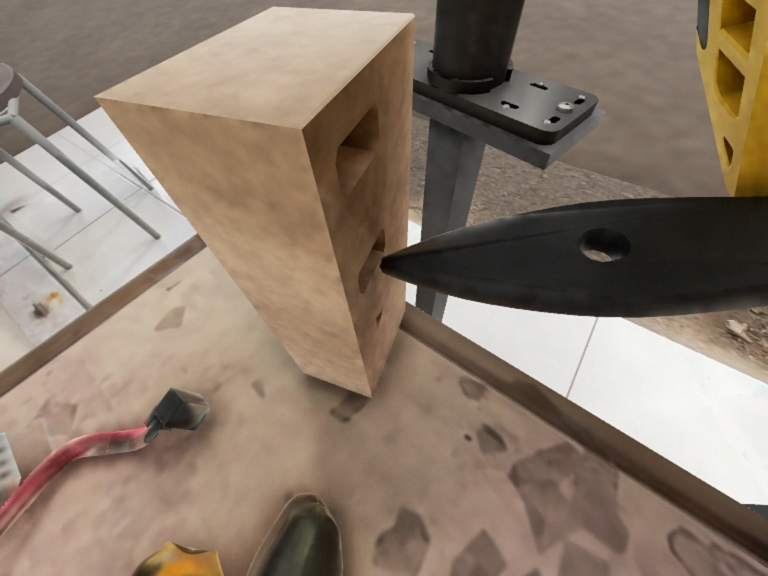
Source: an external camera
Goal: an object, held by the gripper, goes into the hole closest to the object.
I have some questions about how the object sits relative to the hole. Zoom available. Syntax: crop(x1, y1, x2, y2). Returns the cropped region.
crop(330, 180, 630, 480)
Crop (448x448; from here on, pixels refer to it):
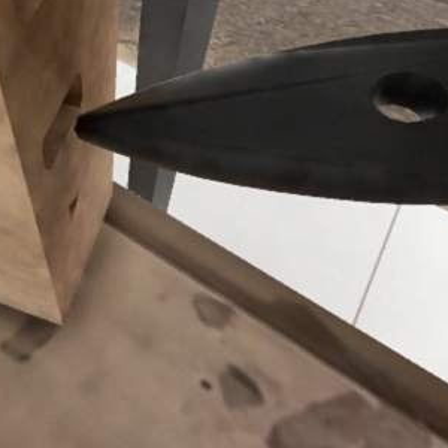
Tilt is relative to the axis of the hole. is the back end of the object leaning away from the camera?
no
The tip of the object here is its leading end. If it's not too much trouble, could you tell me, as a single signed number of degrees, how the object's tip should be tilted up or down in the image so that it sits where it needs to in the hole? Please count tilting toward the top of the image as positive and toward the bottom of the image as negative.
+16°
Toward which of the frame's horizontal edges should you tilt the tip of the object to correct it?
Toward the top edge
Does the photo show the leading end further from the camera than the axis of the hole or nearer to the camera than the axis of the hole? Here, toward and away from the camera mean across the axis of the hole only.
Further
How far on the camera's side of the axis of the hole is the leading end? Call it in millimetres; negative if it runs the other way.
-4.6
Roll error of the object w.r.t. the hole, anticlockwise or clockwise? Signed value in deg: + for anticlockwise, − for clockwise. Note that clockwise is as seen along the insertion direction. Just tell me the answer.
4
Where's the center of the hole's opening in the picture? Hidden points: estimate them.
[63, 121]
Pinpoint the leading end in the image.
[77, 127]
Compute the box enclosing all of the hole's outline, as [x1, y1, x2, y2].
[40, 66, 82, 177]
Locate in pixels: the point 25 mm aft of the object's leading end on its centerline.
[215, 121]
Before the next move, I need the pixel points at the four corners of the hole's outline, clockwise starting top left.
[81, 66], [82, 102], [46, 177], [40, 144]
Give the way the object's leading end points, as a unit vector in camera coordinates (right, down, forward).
[-0.96, 0.02, 0.29]
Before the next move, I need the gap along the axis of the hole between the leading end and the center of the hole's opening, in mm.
1.5 mm
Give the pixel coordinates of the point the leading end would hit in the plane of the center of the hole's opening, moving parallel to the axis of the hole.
[70, 125]
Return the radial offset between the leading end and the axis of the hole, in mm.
4.7 mm
